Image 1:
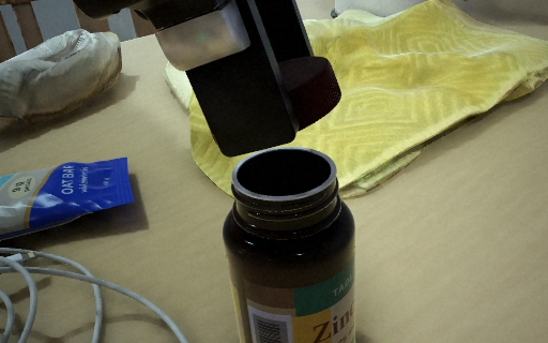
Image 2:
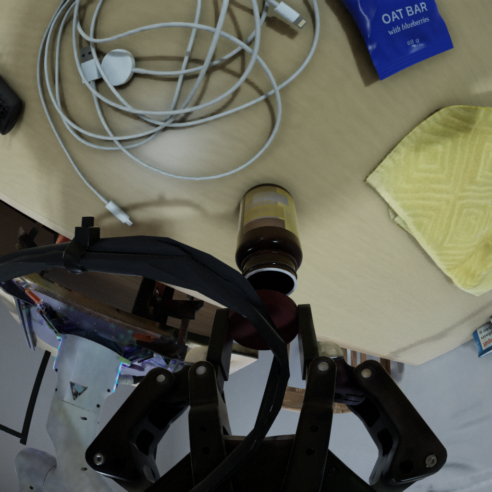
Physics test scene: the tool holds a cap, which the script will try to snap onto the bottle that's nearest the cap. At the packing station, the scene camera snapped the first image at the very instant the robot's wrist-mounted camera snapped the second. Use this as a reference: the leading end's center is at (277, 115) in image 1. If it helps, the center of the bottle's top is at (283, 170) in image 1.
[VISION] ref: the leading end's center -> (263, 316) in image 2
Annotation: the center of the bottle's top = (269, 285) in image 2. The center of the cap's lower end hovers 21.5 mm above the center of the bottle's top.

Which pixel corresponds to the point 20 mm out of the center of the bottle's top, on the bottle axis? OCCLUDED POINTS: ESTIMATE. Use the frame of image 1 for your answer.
(279, 115)

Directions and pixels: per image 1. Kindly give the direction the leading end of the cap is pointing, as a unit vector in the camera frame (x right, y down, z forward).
[0.35, 0.85, 0.40]

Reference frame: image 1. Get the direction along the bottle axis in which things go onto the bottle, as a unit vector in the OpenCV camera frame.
[0.08, 0.87, 0.49]

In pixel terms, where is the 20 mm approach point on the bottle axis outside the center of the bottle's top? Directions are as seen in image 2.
(269, 313)

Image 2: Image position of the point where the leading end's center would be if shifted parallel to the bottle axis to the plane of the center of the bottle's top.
(263, 286)

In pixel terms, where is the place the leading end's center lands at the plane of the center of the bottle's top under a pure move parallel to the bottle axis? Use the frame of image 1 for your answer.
(282, 176)

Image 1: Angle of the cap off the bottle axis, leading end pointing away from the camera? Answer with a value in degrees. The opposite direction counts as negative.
-5

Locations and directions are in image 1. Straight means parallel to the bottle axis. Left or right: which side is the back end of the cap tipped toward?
Left

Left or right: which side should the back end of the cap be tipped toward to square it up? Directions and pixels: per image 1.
Right

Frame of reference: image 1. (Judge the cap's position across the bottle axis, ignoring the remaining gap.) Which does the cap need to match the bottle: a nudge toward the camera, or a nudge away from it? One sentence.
It needs a nudge away from the camera.

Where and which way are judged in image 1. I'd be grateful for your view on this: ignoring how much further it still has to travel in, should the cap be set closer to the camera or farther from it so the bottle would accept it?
farther

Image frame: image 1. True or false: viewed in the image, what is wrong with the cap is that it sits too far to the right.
False

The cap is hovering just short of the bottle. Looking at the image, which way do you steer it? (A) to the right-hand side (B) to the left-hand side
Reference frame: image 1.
A

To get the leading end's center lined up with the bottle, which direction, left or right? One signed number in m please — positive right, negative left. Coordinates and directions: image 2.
0.0037

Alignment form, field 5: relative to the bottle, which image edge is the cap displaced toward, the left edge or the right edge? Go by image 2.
Left edge
